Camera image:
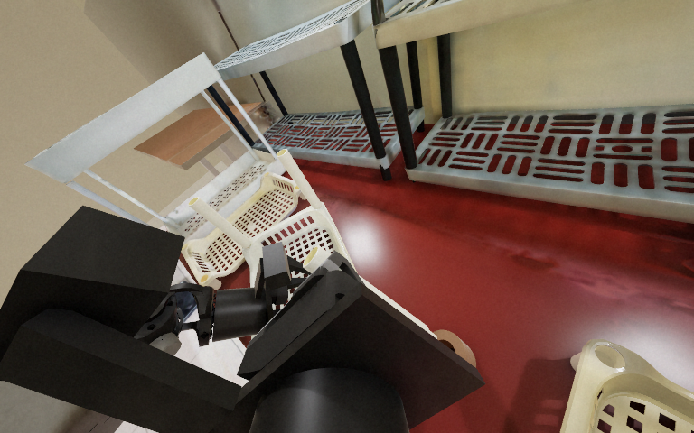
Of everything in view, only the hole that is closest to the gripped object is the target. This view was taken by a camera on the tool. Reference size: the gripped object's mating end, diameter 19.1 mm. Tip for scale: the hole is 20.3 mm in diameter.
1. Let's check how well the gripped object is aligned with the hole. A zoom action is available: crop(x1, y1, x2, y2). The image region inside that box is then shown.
crop(400, 290, 500, 390)
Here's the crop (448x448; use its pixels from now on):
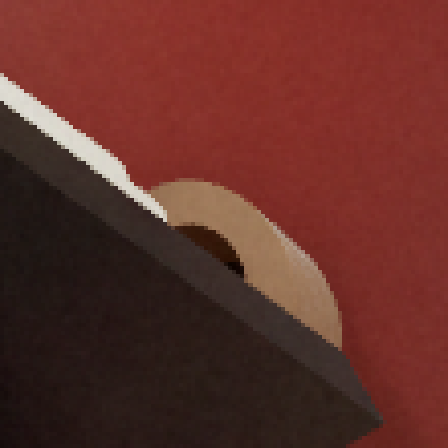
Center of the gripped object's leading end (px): x=136, y=231
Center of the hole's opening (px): x=197, y=274
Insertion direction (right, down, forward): [0.59, 0.59, 0.55]
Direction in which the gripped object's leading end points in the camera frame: [0.74, 0.61, 0.27]
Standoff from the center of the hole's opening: 29.2 mm
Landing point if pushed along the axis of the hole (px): x=186, y=267
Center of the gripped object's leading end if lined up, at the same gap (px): x=147, y=239
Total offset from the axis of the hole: 2.6 mm
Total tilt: 18 degrees
